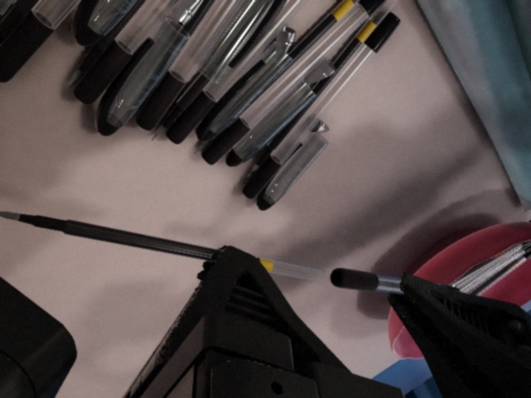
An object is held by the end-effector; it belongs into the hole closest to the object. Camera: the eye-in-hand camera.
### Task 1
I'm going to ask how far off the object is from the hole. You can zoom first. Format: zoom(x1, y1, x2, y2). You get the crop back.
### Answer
zoom(270, 220, 370, 320)
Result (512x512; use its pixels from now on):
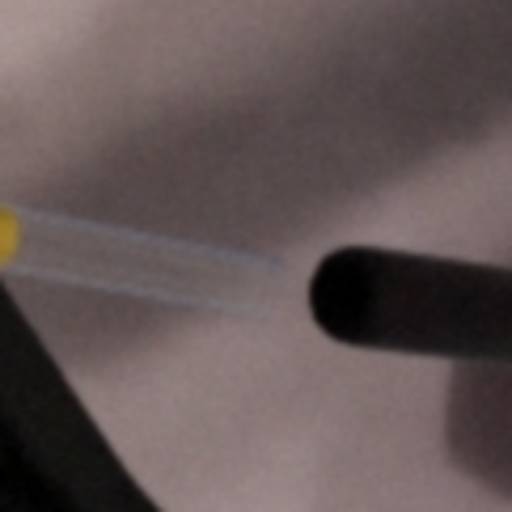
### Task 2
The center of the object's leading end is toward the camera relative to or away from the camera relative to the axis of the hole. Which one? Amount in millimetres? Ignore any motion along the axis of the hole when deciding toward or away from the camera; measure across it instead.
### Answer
0 mm
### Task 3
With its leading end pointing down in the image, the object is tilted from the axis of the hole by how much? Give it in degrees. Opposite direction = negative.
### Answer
1
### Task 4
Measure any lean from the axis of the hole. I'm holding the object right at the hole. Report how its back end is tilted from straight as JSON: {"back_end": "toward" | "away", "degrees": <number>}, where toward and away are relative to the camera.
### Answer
{"back_end": "away", "degrees": 5}
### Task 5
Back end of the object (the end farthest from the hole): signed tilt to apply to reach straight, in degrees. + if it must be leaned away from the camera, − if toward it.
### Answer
-5°
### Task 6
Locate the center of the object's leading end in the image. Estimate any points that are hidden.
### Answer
[275, 290]
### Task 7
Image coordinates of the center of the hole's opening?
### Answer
[342, 293]
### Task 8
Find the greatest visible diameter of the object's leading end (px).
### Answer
62 px
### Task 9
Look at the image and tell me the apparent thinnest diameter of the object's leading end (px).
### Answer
42 px
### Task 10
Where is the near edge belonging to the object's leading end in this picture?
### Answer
[296, 294]
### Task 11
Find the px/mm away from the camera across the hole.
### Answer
8.2
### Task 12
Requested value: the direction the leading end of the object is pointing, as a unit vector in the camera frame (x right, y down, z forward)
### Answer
[0.81, 0.24, 0.54]
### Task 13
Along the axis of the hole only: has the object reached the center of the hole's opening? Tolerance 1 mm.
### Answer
No
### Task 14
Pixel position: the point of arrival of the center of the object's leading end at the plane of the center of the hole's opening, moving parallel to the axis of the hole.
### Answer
[339, 301]
